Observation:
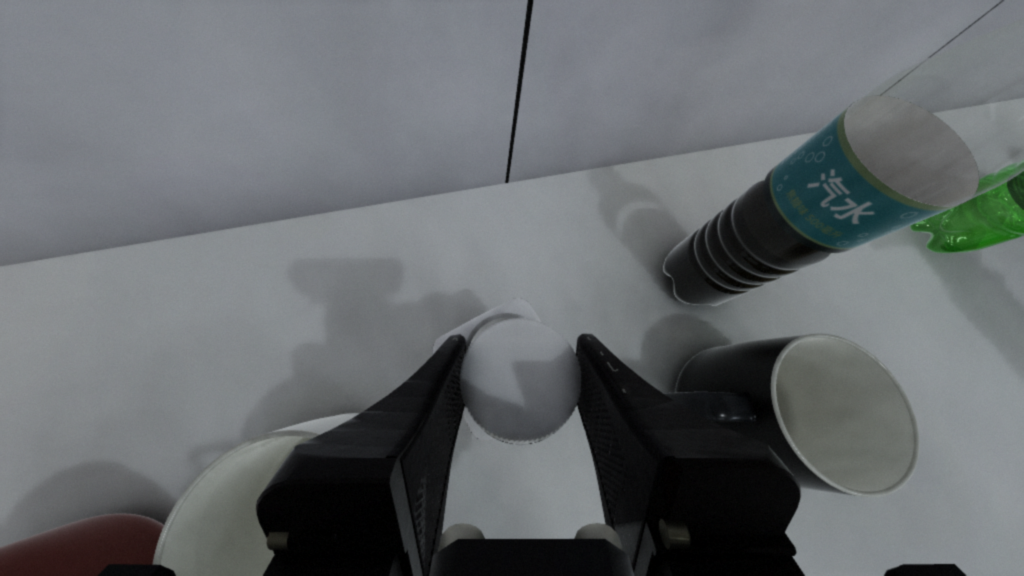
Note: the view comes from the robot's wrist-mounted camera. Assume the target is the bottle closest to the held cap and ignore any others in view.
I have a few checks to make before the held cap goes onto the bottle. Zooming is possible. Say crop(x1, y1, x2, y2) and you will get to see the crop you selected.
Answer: crop(410, 240, 650, 480)
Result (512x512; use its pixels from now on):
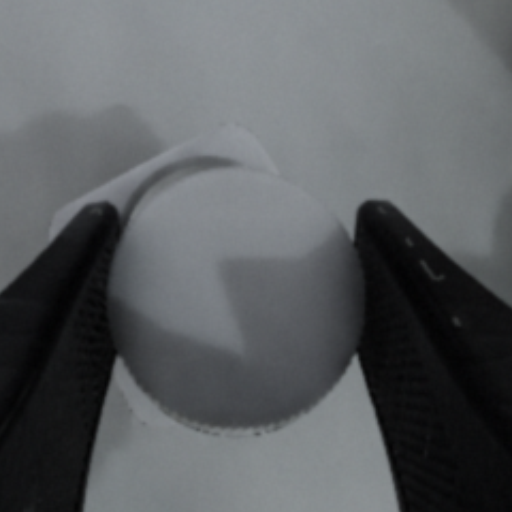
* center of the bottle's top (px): [208, 246]
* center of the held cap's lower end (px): [234, 307]
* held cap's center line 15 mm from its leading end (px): [235, 287]
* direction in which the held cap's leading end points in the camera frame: [0.01, 0.47, 0.88]
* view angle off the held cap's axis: 12°
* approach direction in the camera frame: [-0.10, 0.34, 0.94]
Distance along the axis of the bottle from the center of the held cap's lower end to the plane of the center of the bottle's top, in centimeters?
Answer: Can't tell exactly when looking along the axis: probably 0.00 to 1.10 cm. A side view would help.
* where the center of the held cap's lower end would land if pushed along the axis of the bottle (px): [228, 310]
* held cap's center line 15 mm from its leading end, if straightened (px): [246, 301]
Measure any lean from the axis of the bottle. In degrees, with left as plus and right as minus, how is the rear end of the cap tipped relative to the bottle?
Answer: +6°
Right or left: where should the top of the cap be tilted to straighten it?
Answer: right
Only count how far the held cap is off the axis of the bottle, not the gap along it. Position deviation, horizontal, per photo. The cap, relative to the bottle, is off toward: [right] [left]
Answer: Right
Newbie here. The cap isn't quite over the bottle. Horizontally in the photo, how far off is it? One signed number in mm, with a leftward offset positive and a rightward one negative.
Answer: -3.9 mm
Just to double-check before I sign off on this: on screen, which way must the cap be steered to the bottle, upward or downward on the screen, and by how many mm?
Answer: Upward, 12.0 mm
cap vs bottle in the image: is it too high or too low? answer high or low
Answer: low
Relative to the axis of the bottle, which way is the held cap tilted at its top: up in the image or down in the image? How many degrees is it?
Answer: up, 8°
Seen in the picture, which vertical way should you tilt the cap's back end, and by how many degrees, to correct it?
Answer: Down, 8°
